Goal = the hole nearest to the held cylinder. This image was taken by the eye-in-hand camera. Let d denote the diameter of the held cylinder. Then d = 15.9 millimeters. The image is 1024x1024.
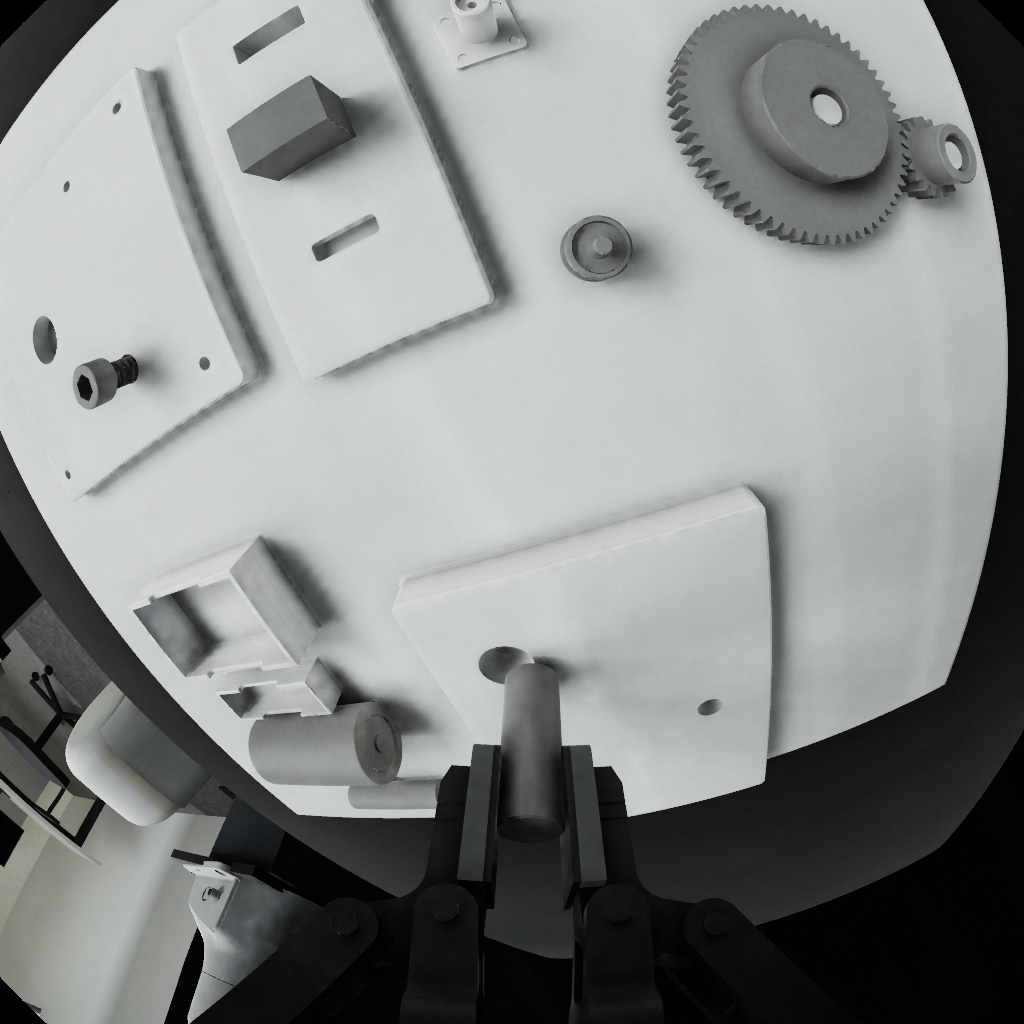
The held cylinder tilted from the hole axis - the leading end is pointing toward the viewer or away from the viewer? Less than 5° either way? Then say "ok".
ok
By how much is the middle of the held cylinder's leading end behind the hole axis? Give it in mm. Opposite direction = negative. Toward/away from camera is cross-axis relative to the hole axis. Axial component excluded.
1.5
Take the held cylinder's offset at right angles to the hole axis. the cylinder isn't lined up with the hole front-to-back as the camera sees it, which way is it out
back, away from the camera
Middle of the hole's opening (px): (506, 666)
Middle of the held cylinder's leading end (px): (531, 680)
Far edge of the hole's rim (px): (505, 684)
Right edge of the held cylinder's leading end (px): (558, 681)
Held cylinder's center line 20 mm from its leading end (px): (531, 734)
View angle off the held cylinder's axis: 47°
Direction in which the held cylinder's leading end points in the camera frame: [0.04, -0.46, 0.89]
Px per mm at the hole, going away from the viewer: 2.2
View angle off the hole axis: 47°
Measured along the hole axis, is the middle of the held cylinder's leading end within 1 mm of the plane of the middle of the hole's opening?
No
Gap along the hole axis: 3.7 mm
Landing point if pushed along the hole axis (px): (532, 671)
